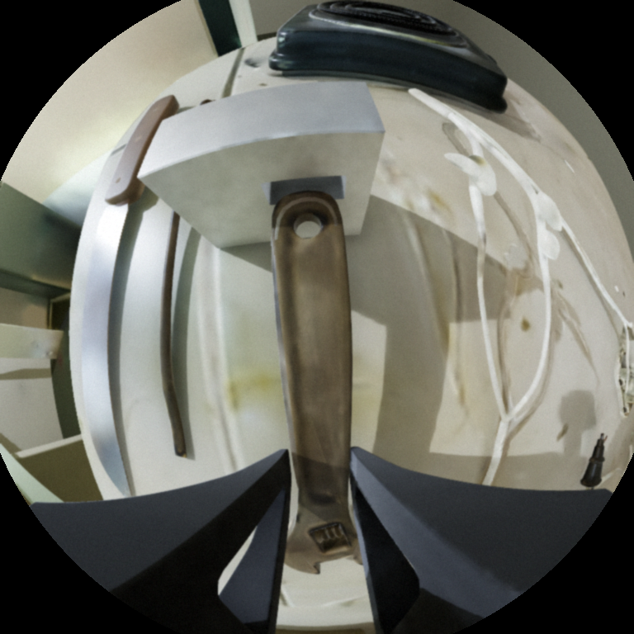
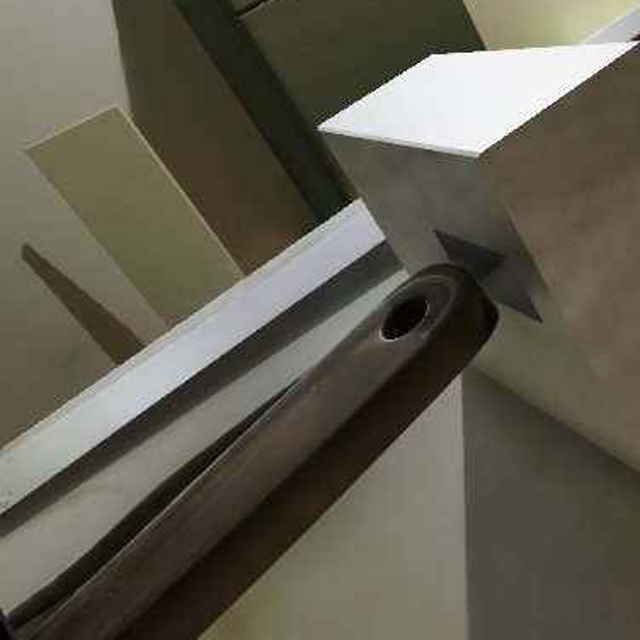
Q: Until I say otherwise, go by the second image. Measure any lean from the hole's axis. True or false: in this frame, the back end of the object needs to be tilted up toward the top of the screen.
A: True
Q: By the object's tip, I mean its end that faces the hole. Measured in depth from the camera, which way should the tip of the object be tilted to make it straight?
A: Away from the camera
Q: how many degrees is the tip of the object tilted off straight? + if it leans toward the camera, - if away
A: +4°
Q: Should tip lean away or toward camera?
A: away
